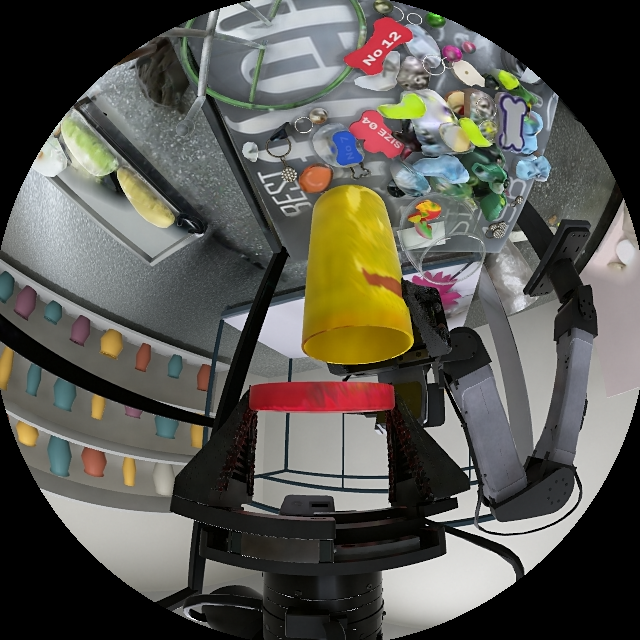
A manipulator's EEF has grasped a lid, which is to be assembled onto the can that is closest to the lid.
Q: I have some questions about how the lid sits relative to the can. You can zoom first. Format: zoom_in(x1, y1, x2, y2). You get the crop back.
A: zoom_in(90, 120, 450, 480)
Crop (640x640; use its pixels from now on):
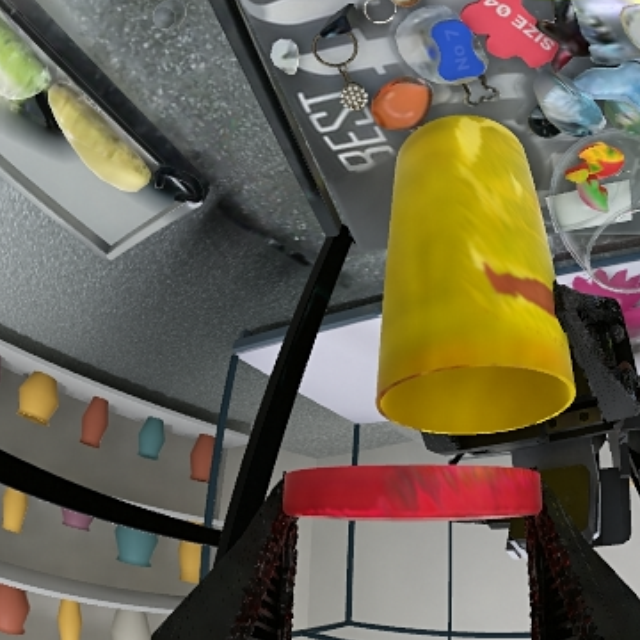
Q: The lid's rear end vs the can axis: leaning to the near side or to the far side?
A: Far side
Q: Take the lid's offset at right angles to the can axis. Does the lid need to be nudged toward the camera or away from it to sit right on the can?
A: Away from it
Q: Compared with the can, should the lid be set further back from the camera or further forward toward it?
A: Further back
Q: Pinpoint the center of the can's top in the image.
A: (475, 407)
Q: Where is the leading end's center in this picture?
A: (412, 483)
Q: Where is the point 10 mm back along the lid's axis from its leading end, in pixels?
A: (412, 511)
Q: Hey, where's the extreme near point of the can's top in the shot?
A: (483, 362)
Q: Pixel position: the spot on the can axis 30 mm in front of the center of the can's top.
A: (478, 478)
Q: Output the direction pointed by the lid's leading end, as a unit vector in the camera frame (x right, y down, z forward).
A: [0.00, -0.91, 0.41]
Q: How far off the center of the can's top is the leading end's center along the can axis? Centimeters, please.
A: 3.41 cm
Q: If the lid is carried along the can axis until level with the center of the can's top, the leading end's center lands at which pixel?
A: (413, 393)
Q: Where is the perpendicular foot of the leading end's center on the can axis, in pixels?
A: (478, 489)
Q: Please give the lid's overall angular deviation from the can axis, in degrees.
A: 3°
